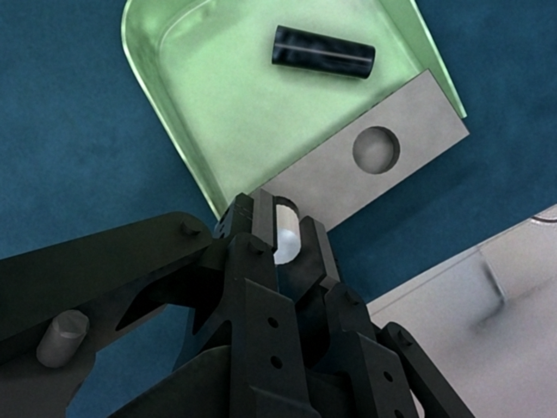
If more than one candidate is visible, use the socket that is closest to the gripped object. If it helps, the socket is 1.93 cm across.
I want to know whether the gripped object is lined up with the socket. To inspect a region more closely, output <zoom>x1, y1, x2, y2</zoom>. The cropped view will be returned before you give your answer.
<zoom>240, 160, 340, 260</zoom>
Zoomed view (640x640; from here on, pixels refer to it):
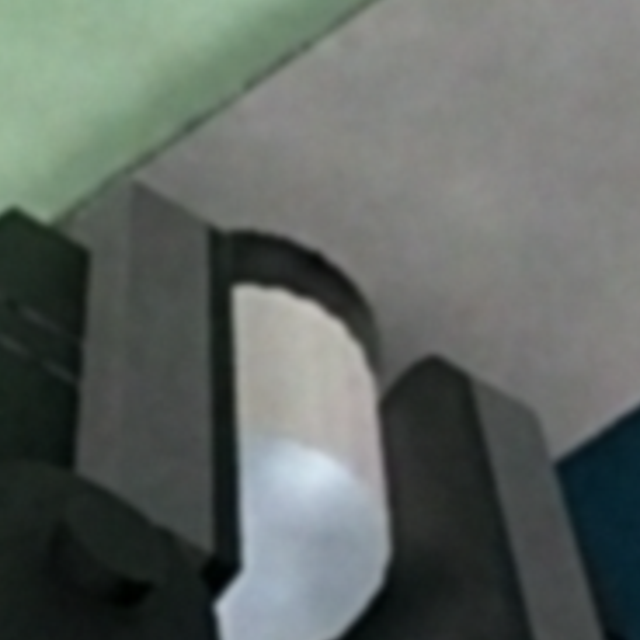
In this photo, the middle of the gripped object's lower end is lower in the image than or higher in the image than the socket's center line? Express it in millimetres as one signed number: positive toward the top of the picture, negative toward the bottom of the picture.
1
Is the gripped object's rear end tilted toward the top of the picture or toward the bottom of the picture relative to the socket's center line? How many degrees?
23 deg down
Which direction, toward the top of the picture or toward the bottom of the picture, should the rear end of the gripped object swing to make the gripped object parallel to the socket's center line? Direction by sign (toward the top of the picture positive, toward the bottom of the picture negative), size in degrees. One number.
23
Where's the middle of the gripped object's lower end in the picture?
(241, 398)
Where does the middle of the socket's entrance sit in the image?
(239, 379)
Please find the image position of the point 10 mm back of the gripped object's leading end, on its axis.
(243, 490)
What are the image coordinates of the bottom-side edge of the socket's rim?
(239, 527)
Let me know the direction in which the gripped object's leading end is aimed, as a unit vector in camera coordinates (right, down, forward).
[-0.01, -0.49, 0.87]
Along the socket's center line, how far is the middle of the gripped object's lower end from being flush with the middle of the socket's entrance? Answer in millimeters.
Unclear from nearly end-on: roughly 0 to 15 mm. A side view would help.
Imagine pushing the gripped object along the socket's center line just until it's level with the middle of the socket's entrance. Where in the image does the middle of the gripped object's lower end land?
(242, 370)
